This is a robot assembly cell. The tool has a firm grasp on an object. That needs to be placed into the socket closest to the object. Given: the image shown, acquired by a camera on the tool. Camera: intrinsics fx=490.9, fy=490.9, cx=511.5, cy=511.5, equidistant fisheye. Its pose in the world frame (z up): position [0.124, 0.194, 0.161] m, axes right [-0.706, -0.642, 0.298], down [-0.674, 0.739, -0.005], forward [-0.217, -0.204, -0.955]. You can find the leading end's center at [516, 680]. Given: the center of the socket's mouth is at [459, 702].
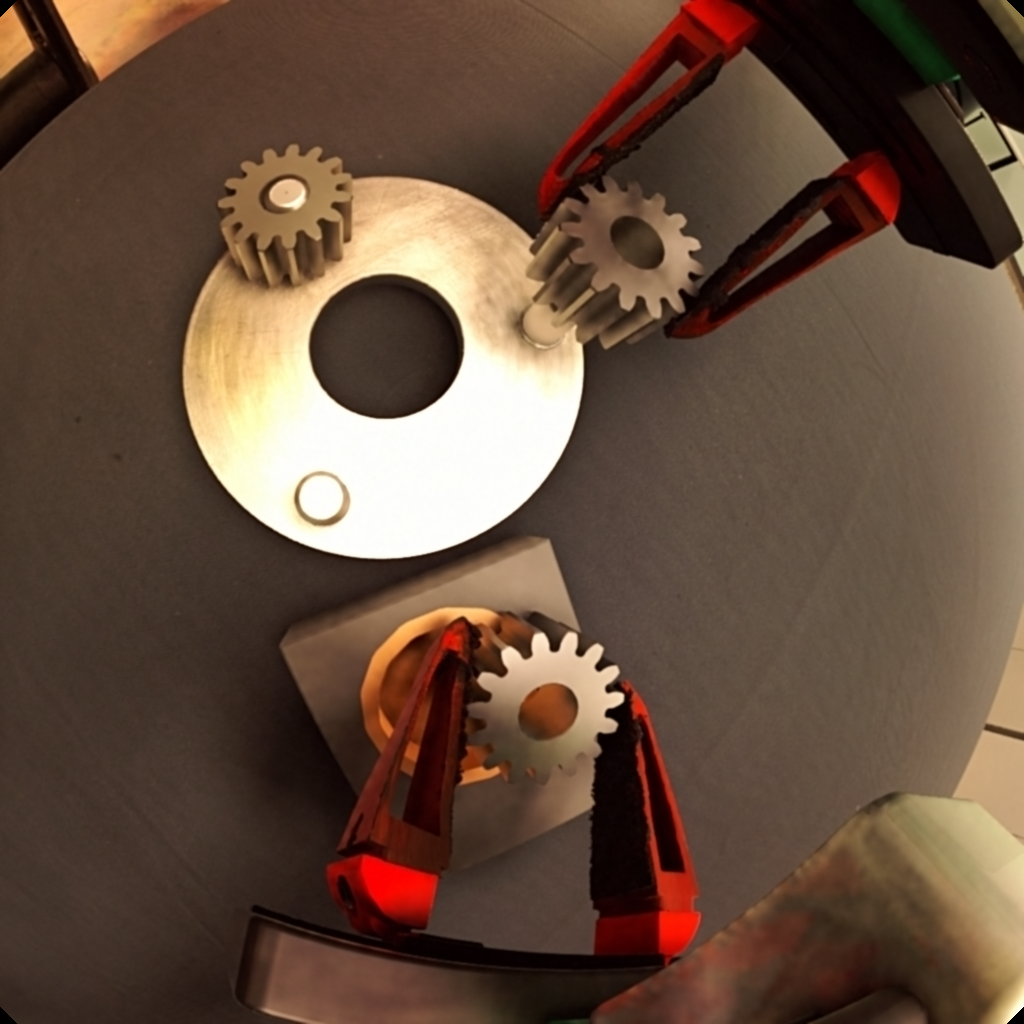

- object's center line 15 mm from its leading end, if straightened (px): [534, 698]
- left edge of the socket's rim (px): [377, 707]

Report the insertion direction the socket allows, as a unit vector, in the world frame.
[0.00, 0.00, -1.00]

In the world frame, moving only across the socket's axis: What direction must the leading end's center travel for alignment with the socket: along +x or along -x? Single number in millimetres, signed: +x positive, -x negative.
8.1

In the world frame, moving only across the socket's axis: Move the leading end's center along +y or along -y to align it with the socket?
+y

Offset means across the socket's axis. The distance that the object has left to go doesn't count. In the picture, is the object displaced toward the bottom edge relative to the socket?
No

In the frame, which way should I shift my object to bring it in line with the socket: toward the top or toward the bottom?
bottom
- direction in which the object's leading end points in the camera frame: [-0.30, 0.00, 0.95]
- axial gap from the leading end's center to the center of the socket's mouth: 2.4 mm

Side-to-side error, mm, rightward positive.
16.4 mm
